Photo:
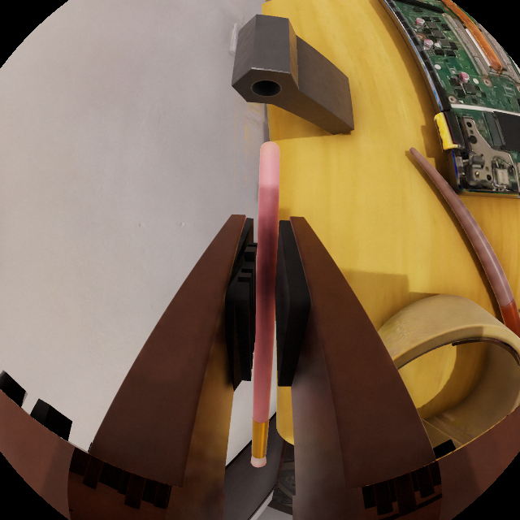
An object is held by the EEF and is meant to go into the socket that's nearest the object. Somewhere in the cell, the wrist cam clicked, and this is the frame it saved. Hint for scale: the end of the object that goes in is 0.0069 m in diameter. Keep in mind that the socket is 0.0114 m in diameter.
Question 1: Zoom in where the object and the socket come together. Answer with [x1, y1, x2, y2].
[210, 20, 430, 240]
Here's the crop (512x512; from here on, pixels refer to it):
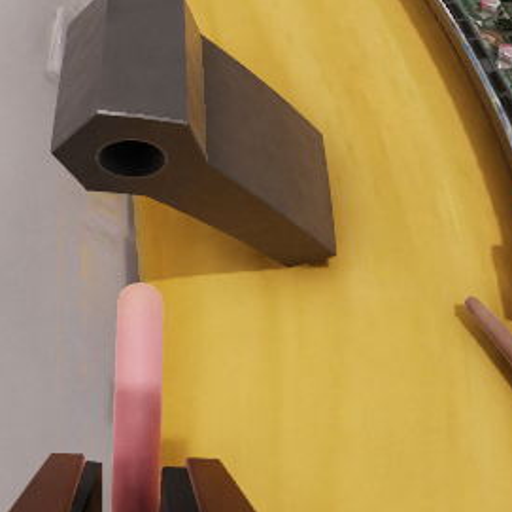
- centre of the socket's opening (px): [131, 159]
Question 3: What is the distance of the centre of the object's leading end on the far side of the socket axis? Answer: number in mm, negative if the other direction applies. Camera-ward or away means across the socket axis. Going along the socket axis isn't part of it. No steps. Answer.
-4
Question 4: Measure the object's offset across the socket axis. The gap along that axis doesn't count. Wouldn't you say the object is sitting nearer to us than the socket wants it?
Yes
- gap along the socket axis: 27 mm
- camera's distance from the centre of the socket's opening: 9.8 cm
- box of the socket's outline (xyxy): [98, 140, 165, 176]
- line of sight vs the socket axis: 52.8°
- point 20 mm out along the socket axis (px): [127, 254]
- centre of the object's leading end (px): [140, 286]
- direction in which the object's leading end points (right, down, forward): [0.03, -0.99, -0.11]
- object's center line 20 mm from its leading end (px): [137, 413]
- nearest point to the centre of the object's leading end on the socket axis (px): [126, 294]
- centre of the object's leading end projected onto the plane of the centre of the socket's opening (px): [145, 148]
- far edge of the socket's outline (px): [131, 177]
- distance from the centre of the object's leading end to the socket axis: 4 mm
